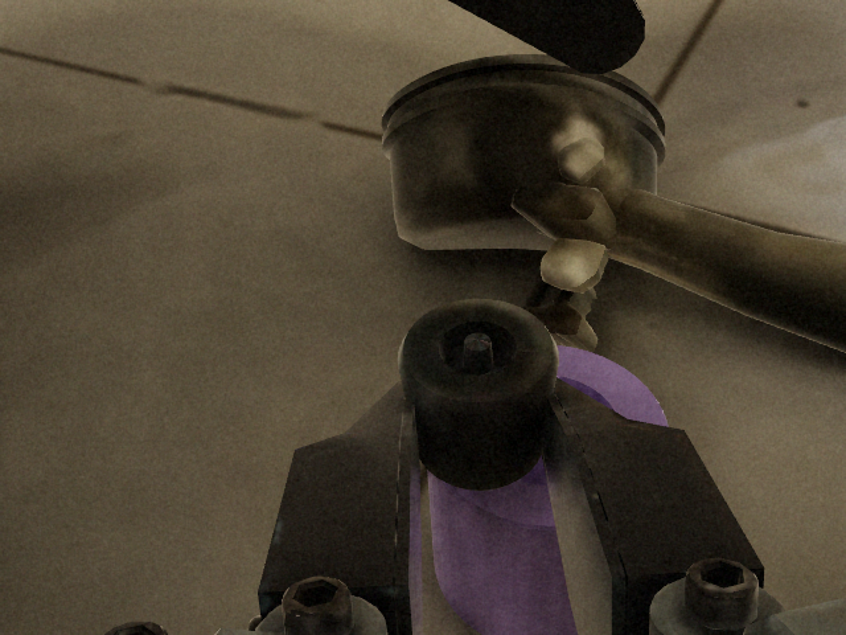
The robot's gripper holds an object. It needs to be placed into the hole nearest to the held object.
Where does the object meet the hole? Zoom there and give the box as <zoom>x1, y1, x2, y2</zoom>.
<zoom>230, 195, 670, 635</zoom>
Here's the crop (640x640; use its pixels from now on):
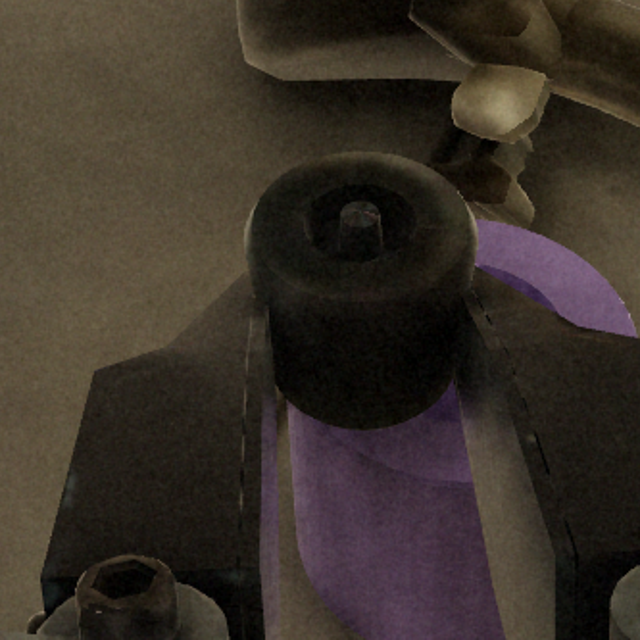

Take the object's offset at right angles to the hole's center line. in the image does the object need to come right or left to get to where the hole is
right

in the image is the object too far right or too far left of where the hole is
too far left

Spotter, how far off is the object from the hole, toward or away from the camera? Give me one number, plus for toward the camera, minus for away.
+15.7 mm

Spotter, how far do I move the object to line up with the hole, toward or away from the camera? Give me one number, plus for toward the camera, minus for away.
-15.7 mm

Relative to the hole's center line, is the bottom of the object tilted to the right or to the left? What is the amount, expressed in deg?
0°

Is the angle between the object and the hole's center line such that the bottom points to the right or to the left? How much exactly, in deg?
0°

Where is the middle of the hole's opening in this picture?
[459, 338]

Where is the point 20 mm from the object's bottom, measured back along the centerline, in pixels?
[360, 212]

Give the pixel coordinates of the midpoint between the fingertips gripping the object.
[356, 291]

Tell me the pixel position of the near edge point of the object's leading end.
[358, 439]

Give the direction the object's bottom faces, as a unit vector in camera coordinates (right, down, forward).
[0.05, 0.75, 0.66]

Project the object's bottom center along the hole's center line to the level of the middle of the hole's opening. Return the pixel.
[363, 450]
